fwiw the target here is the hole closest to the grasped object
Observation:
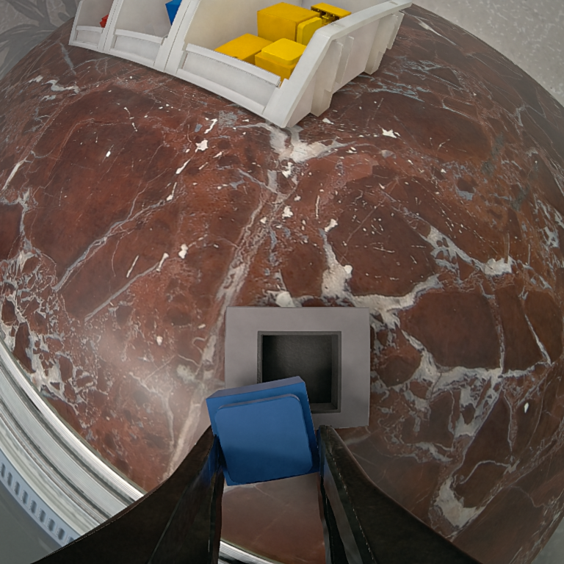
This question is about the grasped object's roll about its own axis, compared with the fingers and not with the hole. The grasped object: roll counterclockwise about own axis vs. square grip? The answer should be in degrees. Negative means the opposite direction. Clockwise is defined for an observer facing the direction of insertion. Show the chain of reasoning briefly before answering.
Across its leading end, its midline runs from (225, 429) to (307, 415)
Square in the fingers, that would run from (224, 421) to (307, 422)
So it's rolled about 12° counterclockwise
So: +12
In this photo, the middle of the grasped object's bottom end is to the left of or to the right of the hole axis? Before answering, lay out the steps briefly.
Leading end at (266, 423), hole at (299, 373)
Gap along the axis ≈ 12.9 mm
Pushed straight in, it lands at (267, 414)
Its miss has a component of 32.8 px left
Scale that way ≈ 2.36 px/mm
Offset = 32.8 / 2.36 = 13.9 mm
So: Left
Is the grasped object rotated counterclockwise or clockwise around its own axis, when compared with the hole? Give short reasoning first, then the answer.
Across its leading end, its midline runs from (225, 429) to (307, 415)
Matched to the hole, that would run from (224, 421) to (307, 422)
So it's rolled about 12° counterclockwise
So: Counterclockwise
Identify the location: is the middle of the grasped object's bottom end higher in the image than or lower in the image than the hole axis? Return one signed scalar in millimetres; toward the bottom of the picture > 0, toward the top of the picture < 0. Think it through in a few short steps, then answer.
Leading end at (266, 423), hole at (299, 373)
Gap along the axis ≈ 12.9 mm
Pushed straight in, it lands at (267, 414)
Its miss has a component of 41.2 px toward the bottom of the picture
Scale that way ≈ 2.25 px/mm
Offset = 41.2 / 2.25 = 18.3 mm
So: +18.3
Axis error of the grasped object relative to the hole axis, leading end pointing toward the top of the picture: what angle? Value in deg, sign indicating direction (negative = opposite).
-1
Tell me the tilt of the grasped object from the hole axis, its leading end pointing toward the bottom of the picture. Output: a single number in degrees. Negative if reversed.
+1
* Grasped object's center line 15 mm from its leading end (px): (264, 434)
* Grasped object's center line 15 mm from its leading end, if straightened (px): (264, 435)
